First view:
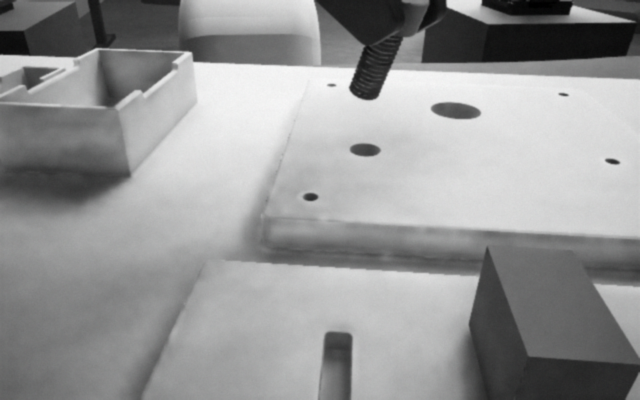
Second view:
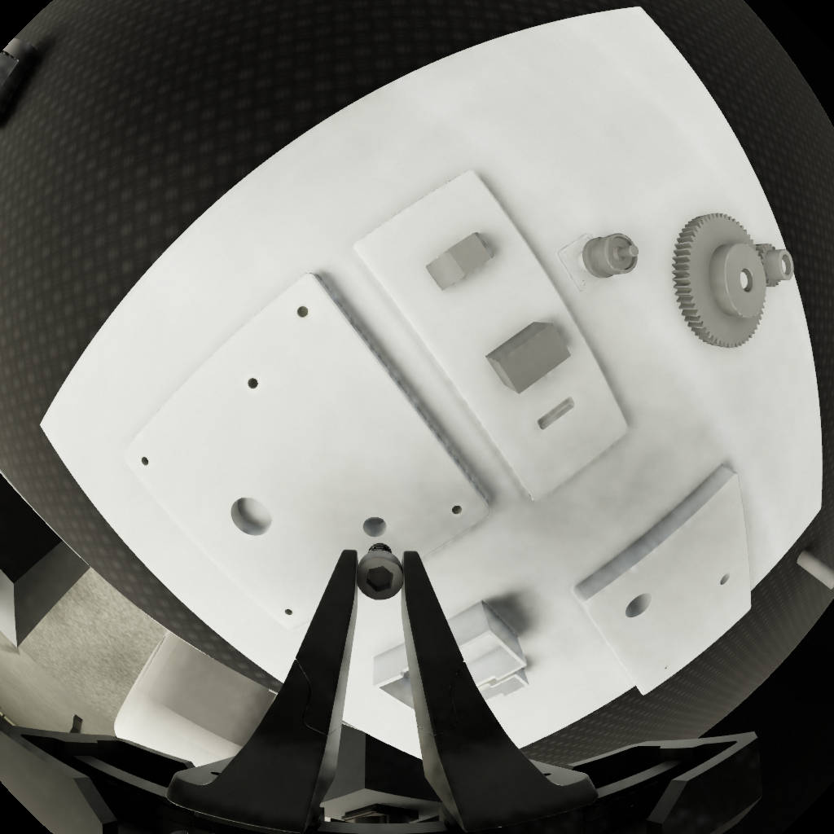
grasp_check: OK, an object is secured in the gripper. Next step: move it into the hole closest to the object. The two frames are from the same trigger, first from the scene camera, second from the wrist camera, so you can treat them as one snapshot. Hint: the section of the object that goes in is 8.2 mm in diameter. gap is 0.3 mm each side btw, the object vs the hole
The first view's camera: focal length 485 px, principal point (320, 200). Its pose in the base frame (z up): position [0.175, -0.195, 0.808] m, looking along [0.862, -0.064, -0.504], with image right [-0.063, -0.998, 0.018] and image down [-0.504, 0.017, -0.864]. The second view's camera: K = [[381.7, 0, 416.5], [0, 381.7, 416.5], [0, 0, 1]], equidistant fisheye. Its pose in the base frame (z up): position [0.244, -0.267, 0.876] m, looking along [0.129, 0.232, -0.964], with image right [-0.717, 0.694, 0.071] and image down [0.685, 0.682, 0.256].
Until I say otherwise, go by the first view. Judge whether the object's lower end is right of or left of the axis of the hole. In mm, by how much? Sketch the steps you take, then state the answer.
Leading end at (363, 92), hole at (365, 149)
Gap along the axis ≈ 17.4 mm
Pushed straight in, it lands at (359, 151)
Its miss has a component of 5.2 px left
Scale that way ≈ 3.48 px/mm
Offset = 5.2 / 3.48 = 1.5 mm
Answer: Left, 1.5 mm
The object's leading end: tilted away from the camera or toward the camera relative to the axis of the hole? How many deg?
Away, 14°
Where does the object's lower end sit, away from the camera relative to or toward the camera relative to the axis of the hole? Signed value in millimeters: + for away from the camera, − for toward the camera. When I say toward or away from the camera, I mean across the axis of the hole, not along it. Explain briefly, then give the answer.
The first view: leading end at (363, 92), hole at (365, 149)
The second view: leading end at (379, 554), hole at (375, 527)
Let g be the gap along the axis, d the offset away from the first view's camera, and s the offset to the right in the first view
s ≈ -1.5 mm
In the first view it looks 15.3 mm out along the axis: 0.91 g + 0.41 d = 15.3
In the second view it looks 2.1 mm across the axis (right is positive): -0.77 d - 0.64 s = 2.1
Solving: g = 17.5 mm, d = -1.5 mm
Answer: -1.5
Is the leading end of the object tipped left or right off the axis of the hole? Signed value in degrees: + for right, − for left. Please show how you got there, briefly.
Leading end at (363, 92)
10 mm back along its center line: (376, 59)
If it were straight, that would be at (365, 54)
The difference has a component of 10.9 px right
At about 3.91 px/mm, that's 10.9 / 3.91 = 2.8 mm
Its tail end leans asin(2.8 / 10) = 16° that way, so its leading end points left
Answer: -16
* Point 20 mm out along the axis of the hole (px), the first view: (369, 81)
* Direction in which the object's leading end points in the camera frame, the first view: [-0.27, 0.67, 0.69]
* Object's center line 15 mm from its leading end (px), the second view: (379, 566)
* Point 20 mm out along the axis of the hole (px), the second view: (373, 557)
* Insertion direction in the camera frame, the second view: [-0.07, -0.26, 0.96]
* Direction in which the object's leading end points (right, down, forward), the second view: [-0.10, 0.11, 0.99]
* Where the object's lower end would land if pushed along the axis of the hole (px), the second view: (380, 528)
